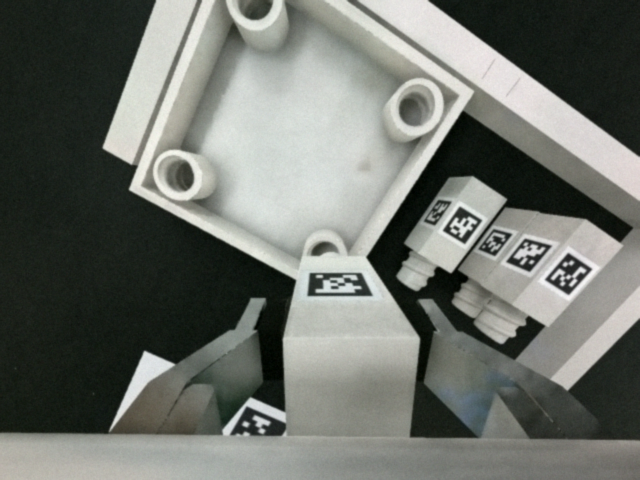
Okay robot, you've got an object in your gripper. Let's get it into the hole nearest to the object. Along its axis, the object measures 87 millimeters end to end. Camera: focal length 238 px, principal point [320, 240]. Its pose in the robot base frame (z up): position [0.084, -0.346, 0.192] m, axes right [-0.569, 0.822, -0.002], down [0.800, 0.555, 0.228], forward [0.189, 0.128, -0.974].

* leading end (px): [330, 267]
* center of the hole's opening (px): [323, 256]
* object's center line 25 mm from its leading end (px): [333, 285]
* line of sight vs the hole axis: 17°
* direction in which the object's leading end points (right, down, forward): [-0.01, -0.22, 0.98]
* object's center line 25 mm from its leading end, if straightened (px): [332, 285]
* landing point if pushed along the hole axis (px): [329, 253]
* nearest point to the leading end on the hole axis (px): [324, 271]
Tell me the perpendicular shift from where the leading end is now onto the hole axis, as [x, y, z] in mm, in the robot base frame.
[3.8, -1.7, 0.0]
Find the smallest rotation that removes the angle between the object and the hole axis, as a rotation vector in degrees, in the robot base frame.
[0, 1, 0]
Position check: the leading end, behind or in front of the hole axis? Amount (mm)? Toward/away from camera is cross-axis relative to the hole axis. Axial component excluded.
1.8 mm in front
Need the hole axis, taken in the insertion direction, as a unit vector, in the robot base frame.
[0.00, 0.00, -1.00]
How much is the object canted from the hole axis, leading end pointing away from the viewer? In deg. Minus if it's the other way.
0
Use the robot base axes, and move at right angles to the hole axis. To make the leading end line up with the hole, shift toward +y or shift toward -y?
-y
